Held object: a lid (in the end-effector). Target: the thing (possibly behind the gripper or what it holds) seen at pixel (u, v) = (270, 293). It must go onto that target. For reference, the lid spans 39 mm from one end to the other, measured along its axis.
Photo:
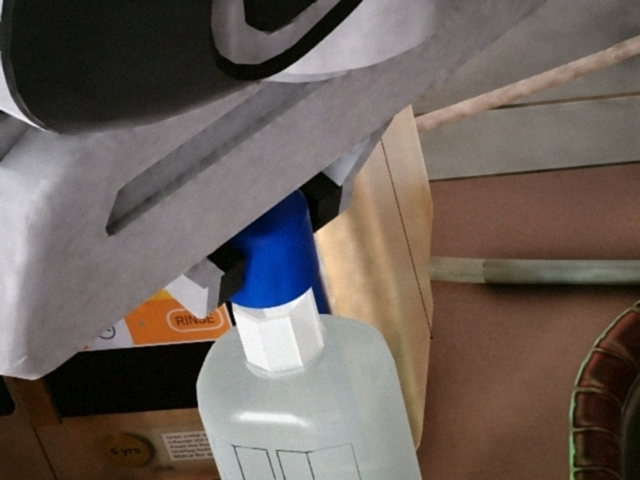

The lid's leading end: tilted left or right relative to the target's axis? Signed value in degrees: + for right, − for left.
-2.4
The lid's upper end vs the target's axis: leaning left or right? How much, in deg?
Right, 2.4°
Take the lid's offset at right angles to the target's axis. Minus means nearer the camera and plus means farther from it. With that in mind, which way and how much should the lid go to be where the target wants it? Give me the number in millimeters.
-4.0 mm
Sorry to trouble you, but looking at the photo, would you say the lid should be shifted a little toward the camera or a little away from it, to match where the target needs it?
toward
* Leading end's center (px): (268, 274)
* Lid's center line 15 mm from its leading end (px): (259, 234)
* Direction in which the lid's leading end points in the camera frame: [0.15, 0.75, 0.64]
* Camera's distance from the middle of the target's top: 55.7 cm
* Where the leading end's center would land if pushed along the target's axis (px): (271, 283)
